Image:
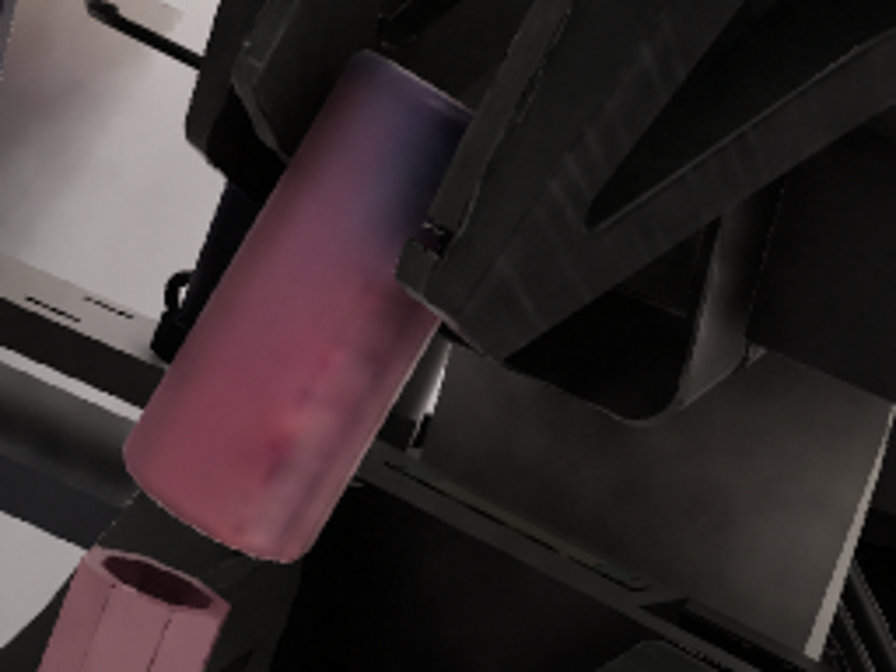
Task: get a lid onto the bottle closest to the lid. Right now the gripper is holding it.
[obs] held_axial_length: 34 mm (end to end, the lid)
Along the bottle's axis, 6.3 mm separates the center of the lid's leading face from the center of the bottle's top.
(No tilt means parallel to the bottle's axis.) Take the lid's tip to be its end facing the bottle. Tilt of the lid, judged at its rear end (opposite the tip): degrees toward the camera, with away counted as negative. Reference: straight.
3°

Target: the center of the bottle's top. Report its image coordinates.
(157, 581)

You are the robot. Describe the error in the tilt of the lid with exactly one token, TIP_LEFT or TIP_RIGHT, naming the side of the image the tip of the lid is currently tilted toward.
TIP_LEFT

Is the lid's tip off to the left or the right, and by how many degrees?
The left, 8°

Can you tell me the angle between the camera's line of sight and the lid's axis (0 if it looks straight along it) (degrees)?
75

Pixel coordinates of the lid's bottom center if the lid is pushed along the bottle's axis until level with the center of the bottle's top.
(181, 584)

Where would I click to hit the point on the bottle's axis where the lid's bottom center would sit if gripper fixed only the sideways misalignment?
(186, 504)

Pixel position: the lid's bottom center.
(210, 508)

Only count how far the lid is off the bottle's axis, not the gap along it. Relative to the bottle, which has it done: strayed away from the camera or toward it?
away

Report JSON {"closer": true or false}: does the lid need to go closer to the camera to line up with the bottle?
{"closer": true}

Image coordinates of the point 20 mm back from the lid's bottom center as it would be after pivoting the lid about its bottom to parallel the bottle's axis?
(310, 254)
